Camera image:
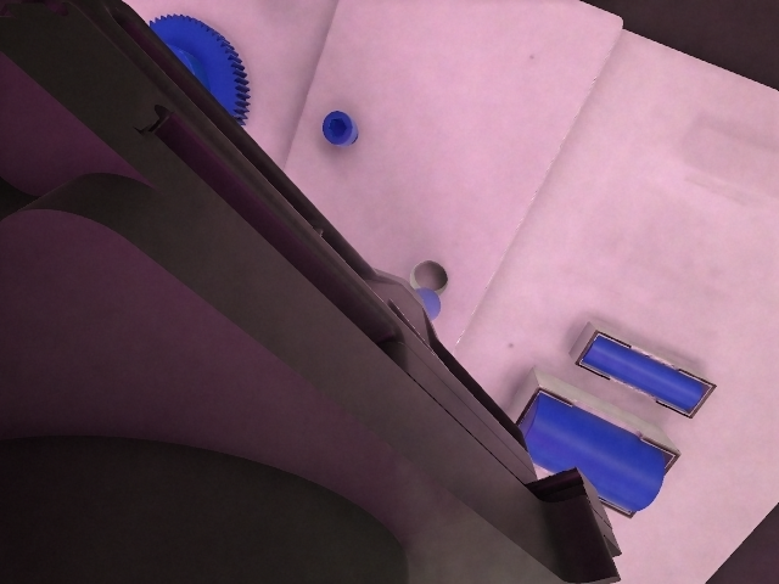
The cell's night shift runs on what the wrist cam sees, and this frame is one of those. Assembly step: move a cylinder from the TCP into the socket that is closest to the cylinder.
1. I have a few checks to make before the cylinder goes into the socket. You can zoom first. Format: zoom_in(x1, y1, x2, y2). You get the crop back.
zoom_in(350, 220, 500, 370)
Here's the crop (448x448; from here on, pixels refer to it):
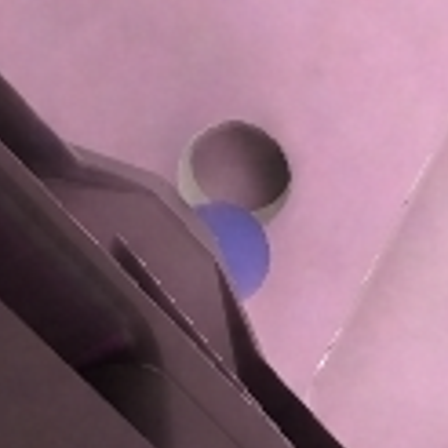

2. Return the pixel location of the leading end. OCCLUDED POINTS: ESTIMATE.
(218, 254)

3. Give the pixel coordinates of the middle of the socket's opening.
(233, 177)

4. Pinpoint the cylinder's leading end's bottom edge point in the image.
(215, 306)

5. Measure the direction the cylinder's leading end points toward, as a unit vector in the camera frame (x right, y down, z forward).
[0.36, -0.07, 0.93]

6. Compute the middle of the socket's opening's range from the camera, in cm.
18.6 cm

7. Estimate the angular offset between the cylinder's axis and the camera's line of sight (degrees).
17.5

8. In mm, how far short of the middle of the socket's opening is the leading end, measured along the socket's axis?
Hard to tell from nearly end-on: roughly 0 to 16 mm. A look from the side would help.

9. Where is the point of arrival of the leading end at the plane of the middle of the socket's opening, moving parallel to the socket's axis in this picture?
(222, 245)

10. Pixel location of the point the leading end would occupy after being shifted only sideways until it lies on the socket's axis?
(230, 184)

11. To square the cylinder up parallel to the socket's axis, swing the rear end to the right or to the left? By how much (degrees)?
Unclear from this view: probably between 7.0° left and 30.0° right. A closer look or another angle would help.

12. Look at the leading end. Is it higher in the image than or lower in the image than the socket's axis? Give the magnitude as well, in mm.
10.7 mm lower

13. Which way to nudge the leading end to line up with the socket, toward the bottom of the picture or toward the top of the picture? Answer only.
Up

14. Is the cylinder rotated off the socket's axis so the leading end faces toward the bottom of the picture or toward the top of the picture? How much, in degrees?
Unclear from this view: probably between 1.0° up and 36.0° down. A closer look or another angle would help.
